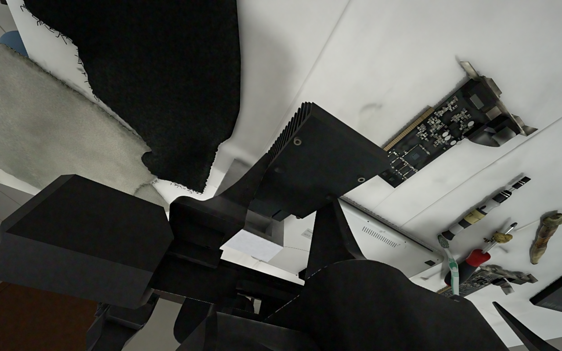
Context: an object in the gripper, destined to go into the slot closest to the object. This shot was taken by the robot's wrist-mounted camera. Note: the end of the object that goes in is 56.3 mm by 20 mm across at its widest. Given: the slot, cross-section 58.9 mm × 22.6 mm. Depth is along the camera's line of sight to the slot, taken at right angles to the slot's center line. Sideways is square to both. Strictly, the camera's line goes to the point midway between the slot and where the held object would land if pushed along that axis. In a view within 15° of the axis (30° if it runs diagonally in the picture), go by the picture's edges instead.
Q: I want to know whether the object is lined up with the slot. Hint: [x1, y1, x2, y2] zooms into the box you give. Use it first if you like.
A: [180, 70, 380, 270]
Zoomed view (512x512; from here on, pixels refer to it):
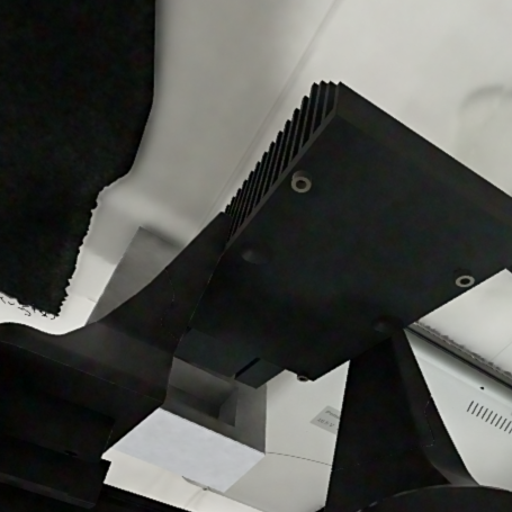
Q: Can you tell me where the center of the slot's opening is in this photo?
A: x=179, y=380
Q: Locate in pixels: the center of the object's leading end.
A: x=207, y=346
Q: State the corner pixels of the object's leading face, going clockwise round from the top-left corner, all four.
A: x=157, y=303, x=263, y=351, x=256, y=389, x=142, y=340
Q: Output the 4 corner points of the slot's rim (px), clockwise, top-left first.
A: x=124, y=333, x=238, y=387, x=234, y=427, x=108, y=371
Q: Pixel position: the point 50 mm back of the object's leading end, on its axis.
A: x=260, y=295
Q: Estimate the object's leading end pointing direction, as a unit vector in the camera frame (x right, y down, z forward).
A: [-0.48, 0.51, 0.71]
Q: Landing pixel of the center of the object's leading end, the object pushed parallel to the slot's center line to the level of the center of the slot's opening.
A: x=195, y=360
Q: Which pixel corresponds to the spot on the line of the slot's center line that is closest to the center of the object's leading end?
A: x=191, y=365
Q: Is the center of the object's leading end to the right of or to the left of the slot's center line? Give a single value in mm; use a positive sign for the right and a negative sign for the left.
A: 0.3
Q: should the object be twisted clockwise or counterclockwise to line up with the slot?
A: clockwise
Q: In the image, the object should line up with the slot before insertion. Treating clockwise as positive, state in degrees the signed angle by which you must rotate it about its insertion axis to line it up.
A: +2°
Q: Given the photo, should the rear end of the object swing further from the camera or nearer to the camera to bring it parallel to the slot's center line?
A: further
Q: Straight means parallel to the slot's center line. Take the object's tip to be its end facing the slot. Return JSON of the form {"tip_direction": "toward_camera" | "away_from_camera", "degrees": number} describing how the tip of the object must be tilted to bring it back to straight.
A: {"tip_direction": "toward_camera", "degrees": 17}
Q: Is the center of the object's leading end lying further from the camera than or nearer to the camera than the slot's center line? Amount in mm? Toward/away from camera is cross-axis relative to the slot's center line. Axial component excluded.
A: further, 15.9 mm
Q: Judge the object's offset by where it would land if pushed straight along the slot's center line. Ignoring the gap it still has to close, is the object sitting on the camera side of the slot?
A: No
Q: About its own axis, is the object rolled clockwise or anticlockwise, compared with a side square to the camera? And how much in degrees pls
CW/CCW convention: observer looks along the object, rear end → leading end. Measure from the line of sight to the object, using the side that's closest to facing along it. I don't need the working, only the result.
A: anticlockwise, 26°
